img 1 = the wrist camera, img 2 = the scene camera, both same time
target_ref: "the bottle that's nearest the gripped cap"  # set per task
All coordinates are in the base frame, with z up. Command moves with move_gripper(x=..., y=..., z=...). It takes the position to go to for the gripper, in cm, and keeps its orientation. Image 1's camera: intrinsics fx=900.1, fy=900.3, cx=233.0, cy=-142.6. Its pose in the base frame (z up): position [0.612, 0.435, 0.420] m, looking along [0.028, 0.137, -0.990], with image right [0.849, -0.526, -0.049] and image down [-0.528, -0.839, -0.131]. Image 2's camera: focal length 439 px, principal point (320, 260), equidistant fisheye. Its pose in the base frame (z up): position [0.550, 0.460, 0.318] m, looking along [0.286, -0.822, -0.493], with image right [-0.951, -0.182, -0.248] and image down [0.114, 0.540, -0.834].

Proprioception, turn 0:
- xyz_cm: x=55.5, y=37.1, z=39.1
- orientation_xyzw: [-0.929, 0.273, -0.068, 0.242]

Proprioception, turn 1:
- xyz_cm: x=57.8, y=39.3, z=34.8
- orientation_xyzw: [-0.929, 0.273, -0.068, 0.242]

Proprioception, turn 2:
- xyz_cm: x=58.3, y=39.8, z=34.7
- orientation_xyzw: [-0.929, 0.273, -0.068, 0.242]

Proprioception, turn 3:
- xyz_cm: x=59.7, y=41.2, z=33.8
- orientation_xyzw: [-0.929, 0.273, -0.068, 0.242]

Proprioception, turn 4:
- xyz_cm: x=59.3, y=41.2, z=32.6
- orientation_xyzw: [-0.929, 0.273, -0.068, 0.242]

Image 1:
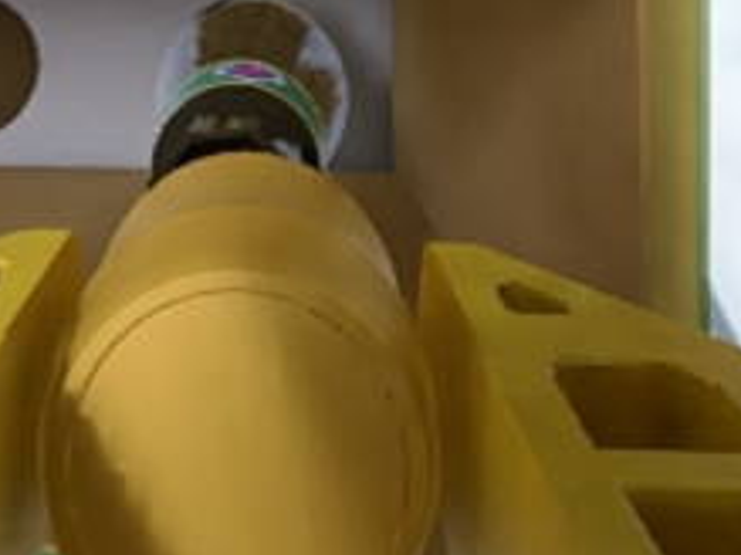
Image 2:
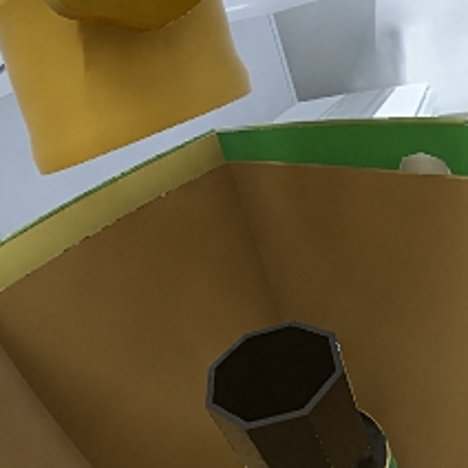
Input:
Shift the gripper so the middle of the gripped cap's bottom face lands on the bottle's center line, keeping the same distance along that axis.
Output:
move_gripper(x=58.8, y=41.3, z=32.6)
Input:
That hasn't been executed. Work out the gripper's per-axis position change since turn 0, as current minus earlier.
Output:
x=3.8, y=4.1, z=-6.5
